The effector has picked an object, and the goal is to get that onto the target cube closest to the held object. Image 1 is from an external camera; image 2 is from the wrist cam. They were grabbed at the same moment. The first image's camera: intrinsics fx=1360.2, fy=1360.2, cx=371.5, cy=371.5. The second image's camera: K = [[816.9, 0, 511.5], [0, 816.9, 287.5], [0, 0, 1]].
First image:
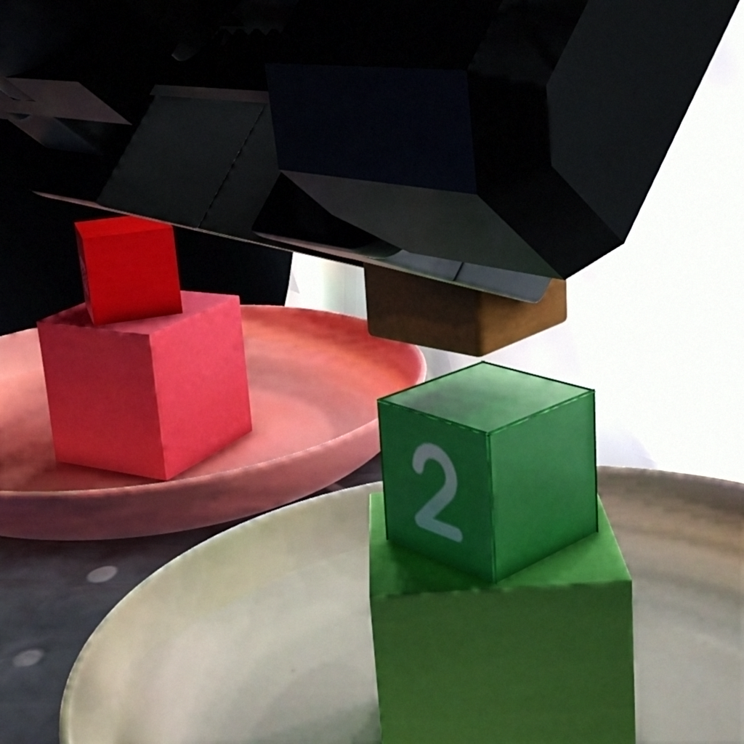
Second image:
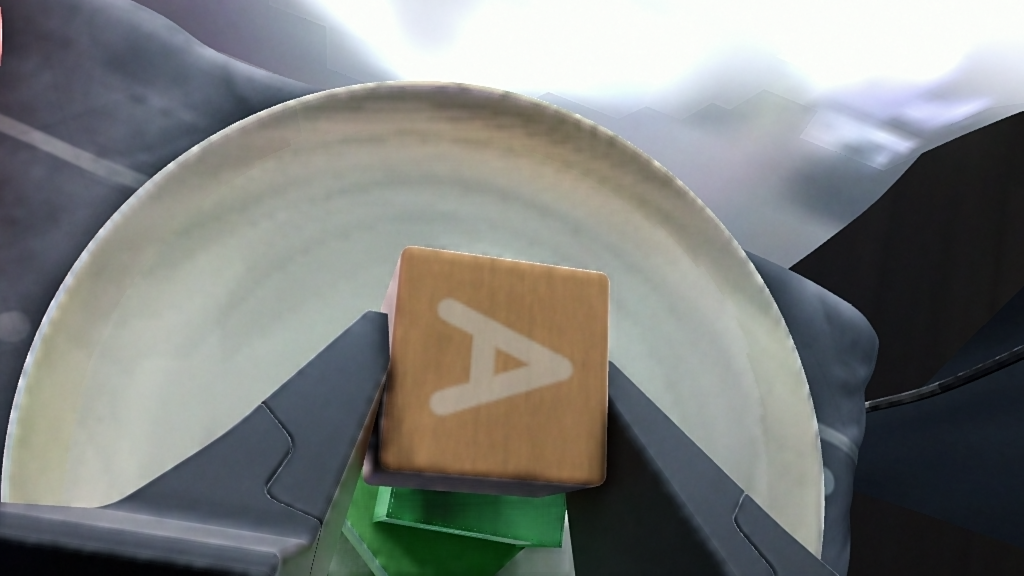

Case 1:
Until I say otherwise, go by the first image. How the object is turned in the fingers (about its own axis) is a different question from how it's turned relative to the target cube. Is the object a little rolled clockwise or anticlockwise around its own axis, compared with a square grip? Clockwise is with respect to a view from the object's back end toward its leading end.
anticlockwise

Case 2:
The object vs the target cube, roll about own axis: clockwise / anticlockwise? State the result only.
anticlockwise

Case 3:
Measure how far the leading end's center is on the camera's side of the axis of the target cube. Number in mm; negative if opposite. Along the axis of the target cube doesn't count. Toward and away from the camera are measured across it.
-9

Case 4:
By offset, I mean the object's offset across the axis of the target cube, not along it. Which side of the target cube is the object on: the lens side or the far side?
the far side

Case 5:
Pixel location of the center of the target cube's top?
x=485, y=395

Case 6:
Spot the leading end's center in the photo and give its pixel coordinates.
x=468, y=329

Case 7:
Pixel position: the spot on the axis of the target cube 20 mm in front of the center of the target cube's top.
x=480, y=297

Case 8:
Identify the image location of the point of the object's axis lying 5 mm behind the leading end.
x=467, y=305

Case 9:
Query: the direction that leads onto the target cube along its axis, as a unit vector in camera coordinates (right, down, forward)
[0.07, 0.95, 0.31]

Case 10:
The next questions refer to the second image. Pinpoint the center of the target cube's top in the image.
x=489, y=442

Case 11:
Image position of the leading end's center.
x=461, y=400

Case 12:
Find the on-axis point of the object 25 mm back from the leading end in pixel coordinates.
x=497, y=368

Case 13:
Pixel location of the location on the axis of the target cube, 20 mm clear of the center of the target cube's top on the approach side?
x=518, y=427

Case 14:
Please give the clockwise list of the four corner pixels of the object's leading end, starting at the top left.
x=380, y=303, x=551, y=324, x=544, y=499, x=360, y=485

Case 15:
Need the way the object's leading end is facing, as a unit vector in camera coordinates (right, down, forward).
[-0.25, 0.29, 0.92]

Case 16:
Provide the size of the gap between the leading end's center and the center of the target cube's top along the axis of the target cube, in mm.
11 mm

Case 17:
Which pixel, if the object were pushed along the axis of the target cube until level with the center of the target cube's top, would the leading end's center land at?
x=449, y=410

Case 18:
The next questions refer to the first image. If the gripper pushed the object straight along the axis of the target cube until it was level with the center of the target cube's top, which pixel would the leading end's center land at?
x=470, y=382
